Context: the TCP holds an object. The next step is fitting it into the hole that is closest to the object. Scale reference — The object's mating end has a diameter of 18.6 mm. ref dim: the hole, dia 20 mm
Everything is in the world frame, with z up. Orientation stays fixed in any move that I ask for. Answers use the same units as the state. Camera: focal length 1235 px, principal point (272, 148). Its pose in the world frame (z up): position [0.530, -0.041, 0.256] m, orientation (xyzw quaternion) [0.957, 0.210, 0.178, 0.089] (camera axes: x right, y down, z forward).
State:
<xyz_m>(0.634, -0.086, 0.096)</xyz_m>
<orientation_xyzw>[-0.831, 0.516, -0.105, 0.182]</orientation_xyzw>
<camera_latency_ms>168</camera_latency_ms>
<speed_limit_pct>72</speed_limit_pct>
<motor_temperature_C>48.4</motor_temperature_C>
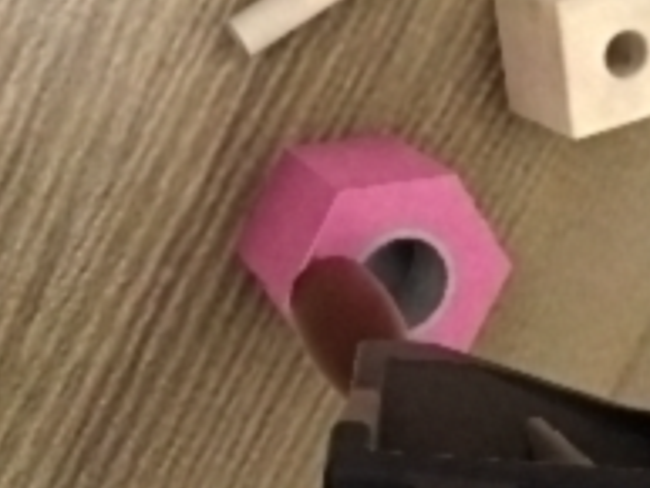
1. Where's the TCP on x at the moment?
0.634 m

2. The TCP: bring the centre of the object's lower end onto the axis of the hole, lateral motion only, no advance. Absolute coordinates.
(0.648, -0.079, 0.096)
